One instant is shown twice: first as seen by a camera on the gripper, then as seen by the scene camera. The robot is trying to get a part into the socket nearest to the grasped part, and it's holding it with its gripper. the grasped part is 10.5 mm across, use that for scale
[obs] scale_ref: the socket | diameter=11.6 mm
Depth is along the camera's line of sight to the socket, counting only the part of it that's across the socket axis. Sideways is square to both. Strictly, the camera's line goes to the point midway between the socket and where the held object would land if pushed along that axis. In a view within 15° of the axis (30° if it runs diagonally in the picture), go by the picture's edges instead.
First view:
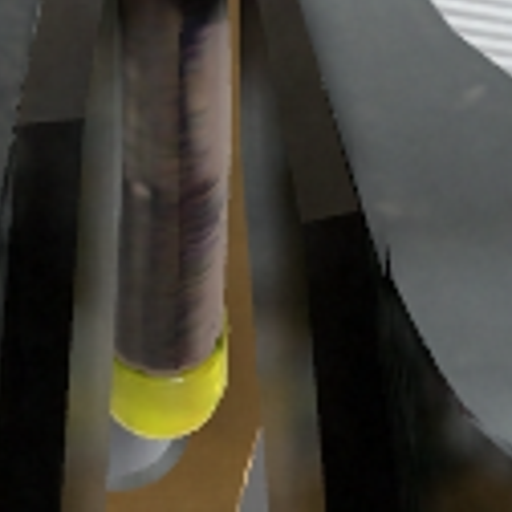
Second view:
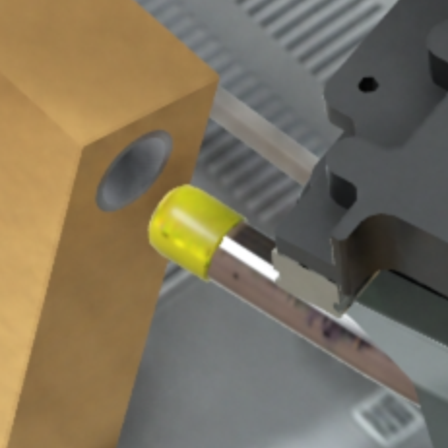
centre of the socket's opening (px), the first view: (109, 408)
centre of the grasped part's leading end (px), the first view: (161, 389)
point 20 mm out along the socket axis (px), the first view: (159, 295)
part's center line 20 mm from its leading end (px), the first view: (163, 258)
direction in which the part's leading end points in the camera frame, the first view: [0.00, 0.70, 0.71]
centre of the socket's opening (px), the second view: (134, 171)
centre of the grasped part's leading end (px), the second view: (164, 211)
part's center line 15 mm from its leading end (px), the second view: (252, 266)
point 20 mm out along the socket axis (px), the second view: (231, 259)
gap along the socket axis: 9.1 mm
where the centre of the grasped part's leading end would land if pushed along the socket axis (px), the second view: (120, 171)
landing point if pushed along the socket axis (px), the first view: (138, 438)
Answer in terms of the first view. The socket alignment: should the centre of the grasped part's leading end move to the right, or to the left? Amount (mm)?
3.2 mm left
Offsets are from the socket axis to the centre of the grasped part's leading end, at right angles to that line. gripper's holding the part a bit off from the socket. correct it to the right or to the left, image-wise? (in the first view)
to the left
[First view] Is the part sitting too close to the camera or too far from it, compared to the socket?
Too close
